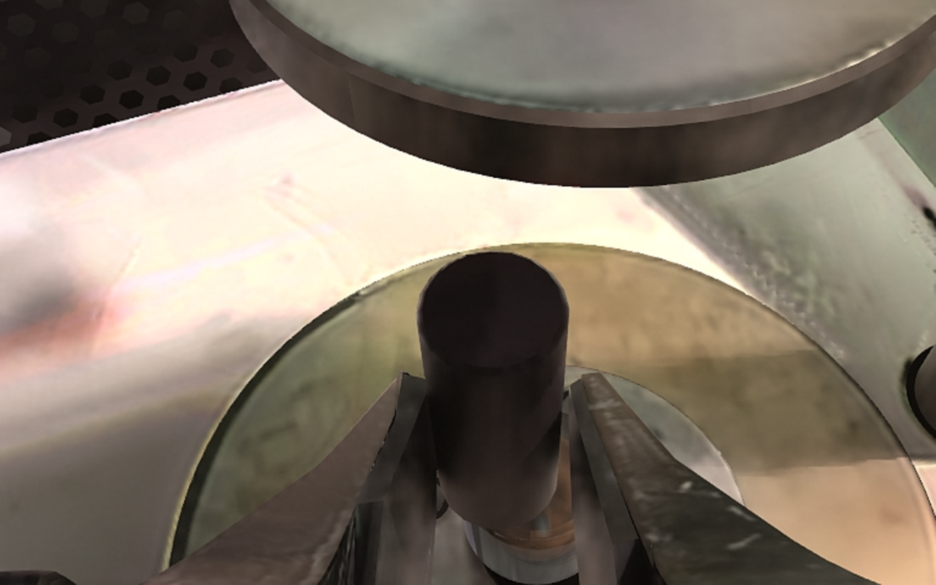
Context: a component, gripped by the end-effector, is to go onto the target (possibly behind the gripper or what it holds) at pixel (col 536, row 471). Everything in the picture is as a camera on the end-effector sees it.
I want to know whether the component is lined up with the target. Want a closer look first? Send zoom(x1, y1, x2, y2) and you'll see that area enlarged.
zoom(270, 145, 710, 585)
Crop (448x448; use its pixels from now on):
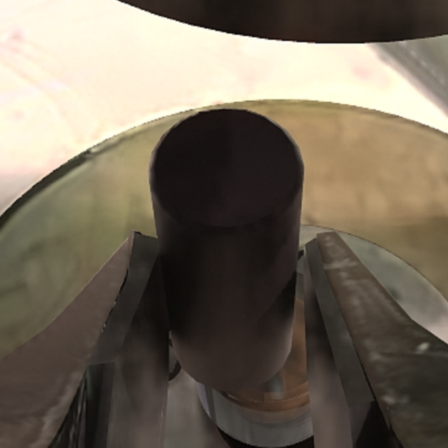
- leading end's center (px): [231, 336]
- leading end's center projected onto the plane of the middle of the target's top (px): [232, 353]
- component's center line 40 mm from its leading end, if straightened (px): [227, 189]
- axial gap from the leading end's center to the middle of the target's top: 5.8 mm
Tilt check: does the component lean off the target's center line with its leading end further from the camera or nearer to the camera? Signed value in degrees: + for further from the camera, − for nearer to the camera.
0
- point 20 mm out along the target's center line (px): [273, 270]
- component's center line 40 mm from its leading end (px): [226, 188]
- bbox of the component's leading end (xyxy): [171, 282, 292, 394]
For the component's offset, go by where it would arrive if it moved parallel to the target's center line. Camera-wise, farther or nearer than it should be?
Nearer
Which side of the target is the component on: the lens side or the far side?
the lens side
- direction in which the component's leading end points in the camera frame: [0.04, 0.58, 0.81]
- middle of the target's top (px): [270, 332]
